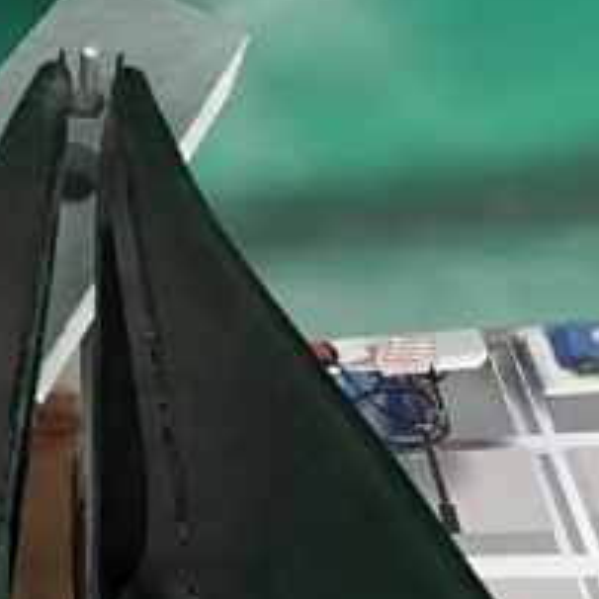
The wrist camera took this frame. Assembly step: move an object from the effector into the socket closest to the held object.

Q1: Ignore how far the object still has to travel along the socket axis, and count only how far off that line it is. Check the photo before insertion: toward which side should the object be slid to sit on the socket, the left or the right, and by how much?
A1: The left, 2 mm
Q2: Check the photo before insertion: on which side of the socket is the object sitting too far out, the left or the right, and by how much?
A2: The right, 2 mm
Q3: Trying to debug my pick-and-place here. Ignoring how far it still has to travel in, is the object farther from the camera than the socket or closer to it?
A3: Farther
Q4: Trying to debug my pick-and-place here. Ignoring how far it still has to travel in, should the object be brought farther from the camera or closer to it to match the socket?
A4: Closer
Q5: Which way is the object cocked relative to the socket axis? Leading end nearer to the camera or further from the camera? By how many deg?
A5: 0 degrees
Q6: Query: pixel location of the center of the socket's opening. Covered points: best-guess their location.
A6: (71, 172)
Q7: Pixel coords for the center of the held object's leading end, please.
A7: (86, 108)
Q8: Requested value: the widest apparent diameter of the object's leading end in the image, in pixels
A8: 37 px
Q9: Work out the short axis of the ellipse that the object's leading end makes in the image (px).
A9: 33 px
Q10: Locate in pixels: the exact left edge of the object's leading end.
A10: (67, 108)
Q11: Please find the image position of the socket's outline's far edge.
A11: (72, 146)
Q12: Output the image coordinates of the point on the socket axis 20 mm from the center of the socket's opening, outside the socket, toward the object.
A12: (71, 124)
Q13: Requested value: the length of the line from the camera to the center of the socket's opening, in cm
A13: 13.4 cm
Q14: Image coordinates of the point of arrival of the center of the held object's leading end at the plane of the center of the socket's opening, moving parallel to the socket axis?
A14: (84, 163)
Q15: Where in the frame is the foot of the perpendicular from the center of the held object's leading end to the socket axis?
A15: (71, 118)
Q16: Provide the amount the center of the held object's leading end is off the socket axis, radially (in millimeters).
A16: 3 mm
